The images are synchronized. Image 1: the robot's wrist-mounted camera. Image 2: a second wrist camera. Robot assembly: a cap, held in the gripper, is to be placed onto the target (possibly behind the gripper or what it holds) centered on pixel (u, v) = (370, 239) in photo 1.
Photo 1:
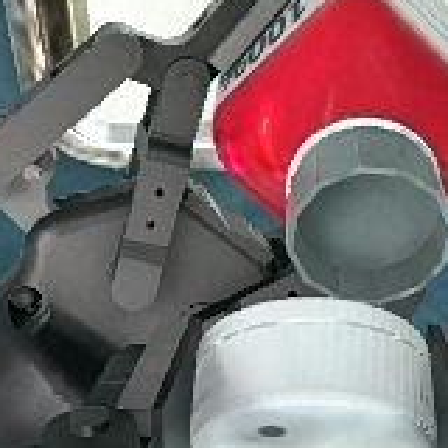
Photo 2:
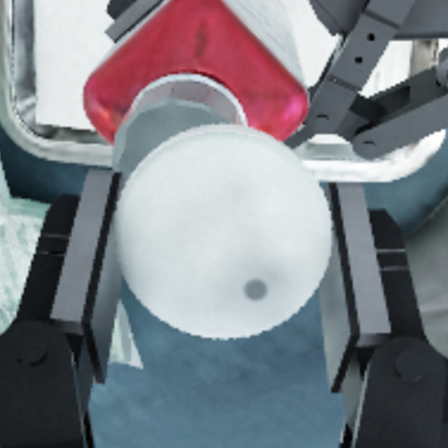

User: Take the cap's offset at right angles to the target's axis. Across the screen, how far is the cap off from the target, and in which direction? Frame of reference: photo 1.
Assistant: 12.5 mm to the left
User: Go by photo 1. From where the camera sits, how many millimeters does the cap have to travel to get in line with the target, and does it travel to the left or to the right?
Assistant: 12.5 mm, to the right
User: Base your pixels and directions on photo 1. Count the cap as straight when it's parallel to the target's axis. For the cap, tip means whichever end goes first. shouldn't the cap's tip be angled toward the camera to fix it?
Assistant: no
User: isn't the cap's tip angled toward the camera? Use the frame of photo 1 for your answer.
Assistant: yes
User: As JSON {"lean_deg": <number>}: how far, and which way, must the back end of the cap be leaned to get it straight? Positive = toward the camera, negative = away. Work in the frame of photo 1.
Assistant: {"lean_deg": 19}
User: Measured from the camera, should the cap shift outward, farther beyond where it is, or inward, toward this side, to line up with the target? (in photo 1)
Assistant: Inward
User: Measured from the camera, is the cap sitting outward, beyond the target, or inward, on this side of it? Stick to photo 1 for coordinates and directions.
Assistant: Outward
